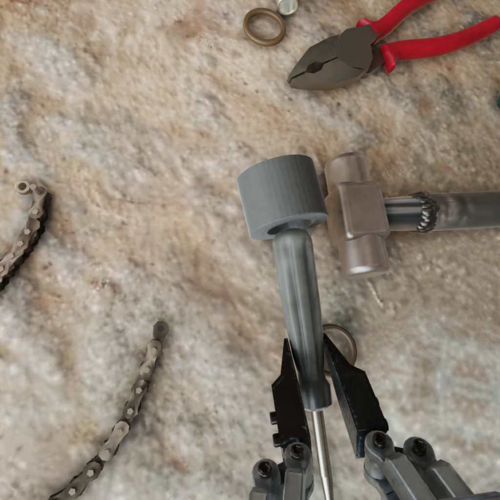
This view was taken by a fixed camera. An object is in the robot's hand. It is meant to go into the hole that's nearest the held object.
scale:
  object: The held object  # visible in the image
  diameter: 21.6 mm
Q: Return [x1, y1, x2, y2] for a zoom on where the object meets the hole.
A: [220, 190, 410, 380]
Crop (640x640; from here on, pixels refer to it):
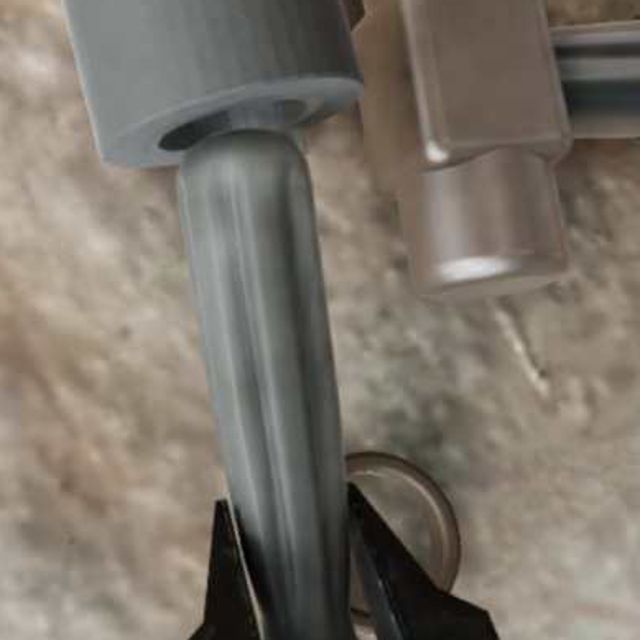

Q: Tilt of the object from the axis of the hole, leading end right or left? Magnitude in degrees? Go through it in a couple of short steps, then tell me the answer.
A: Leading end at (236, 135)
50 mm back along its center line: (282, 449)
If it were straight, that would be at (318, 442)
The difference has a component of 36.7 px left
At about 6.54 px/mm, that's 36.7 / 6.54 = 5.6 mm
Its tail end leans asin(5.6 / 50) = 6° that way, so its leading end points right
Answer: Right, 6 degrees

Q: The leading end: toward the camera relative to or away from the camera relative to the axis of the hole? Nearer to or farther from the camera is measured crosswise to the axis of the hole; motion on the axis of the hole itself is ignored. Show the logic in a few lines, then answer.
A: Leading end at (236, 135), hole at (232, 126)
Gap along the axis ≈ 2.7 mm
Pushed straight in, it lands at (231, 119)
Its miss has a component of 6.2 px toward the camera
Scale that way ≈ 1.33 px/mm
Offset = 6.2 / 1.33 = 4.7 mm
Answer: Toward

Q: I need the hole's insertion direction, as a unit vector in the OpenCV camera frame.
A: [-0.23, -0.96, 0.18]

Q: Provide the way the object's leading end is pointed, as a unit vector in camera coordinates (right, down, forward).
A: [-0.12, -0.98, 0.18]

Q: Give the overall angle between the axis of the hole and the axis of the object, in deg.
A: 7 degrees
